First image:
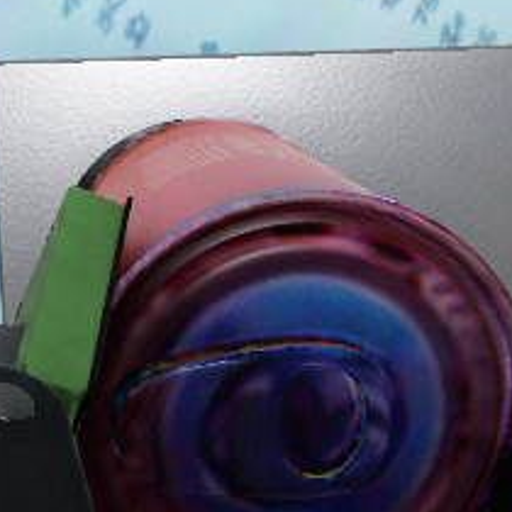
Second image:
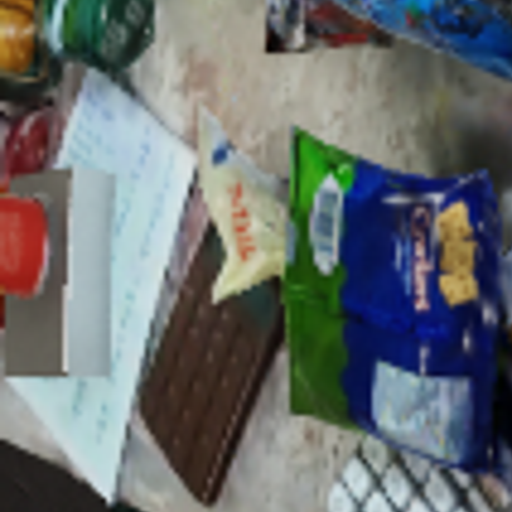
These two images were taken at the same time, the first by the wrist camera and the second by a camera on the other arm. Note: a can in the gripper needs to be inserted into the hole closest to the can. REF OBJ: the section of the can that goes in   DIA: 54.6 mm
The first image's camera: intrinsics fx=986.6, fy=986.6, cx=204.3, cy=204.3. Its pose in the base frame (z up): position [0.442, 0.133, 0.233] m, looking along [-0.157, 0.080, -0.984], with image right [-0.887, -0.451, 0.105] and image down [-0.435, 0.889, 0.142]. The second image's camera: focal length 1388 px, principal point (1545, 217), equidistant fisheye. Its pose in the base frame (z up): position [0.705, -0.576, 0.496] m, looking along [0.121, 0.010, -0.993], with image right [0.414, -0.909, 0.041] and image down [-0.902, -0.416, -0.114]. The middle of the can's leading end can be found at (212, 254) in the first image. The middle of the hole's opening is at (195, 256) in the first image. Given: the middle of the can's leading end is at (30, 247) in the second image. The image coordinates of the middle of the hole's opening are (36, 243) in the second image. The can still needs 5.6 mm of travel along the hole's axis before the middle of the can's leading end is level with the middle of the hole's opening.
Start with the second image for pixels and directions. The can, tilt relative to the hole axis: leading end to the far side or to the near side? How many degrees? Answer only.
Near side, 2°
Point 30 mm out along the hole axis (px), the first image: (212, 290)

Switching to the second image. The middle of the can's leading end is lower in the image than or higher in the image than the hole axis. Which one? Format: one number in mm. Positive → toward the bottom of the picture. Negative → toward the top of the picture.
+2.6

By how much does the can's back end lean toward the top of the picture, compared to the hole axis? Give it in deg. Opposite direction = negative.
-1
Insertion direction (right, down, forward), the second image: [-0.04, 0.11, 0.99]
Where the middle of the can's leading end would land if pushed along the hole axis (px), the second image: (37, 248)
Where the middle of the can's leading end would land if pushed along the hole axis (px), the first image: (209, 249)
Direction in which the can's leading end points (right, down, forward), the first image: [-0.12, -0.17, 0.98]

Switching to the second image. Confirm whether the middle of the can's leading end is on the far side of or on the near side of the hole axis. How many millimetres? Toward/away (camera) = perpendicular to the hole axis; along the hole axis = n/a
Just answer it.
Near side, 1.6 mm

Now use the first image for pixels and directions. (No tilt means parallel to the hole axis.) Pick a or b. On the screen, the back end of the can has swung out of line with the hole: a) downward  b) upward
a
